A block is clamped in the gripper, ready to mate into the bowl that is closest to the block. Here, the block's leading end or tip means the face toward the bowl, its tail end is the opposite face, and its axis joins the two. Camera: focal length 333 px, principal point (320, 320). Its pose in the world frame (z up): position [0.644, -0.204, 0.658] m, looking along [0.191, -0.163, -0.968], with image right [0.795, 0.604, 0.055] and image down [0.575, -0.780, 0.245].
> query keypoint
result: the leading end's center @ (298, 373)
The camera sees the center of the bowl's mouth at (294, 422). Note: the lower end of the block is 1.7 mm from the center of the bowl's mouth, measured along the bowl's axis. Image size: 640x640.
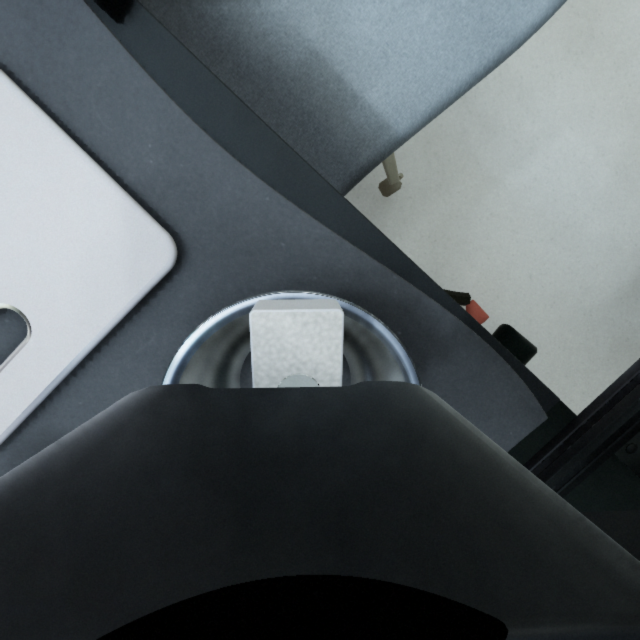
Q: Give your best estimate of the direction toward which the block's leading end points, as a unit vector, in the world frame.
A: [-0.01, 0.01, -1.00]
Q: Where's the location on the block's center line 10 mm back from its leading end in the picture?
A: (297, 383)
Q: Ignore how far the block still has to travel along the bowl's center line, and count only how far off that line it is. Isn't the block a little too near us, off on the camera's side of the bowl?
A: Yes
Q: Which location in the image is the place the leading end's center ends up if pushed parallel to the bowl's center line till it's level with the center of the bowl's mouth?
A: (298, 372)
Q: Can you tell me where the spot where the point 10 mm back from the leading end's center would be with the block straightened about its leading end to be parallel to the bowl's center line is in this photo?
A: (297, 382)
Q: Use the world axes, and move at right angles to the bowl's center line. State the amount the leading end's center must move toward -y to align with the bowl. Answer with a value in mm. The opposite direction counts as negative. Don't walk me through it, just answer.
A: 22
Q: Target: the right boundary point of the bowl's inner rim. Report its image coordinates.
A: (414, 424)
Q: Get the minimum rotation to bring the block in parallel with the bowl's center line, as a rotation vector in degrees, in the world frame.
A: [0, -1, 0]
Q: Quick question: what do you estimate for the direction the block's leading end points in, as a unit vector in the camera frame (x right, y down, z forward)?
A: [-0.06, -0.26, 0.97]
